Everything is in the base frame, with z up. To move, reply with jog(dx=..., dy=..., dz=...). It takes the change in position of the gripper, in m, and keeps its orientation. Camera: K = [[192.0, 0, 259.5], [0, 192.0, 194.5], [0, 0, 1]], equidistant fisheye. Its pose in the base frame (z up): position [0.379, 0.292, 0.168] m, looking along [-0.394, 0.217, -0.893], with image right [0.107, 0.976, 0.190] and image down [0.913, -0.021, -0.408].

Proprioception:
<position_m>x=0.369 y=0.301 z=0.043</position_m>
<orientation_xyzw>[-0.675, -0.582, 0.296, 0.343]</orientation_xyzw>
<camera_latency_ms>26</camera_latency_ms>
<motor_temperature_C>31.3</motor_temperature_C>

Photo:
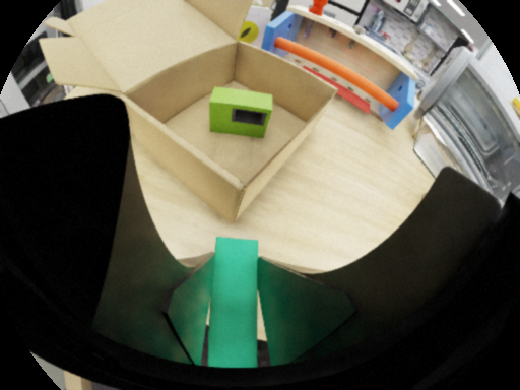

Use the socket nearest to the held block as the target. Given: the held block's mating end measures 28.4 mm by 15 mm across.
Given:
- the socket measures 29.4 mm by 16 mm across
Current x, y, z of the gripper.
x=0.369 y=0.301 z=0.043
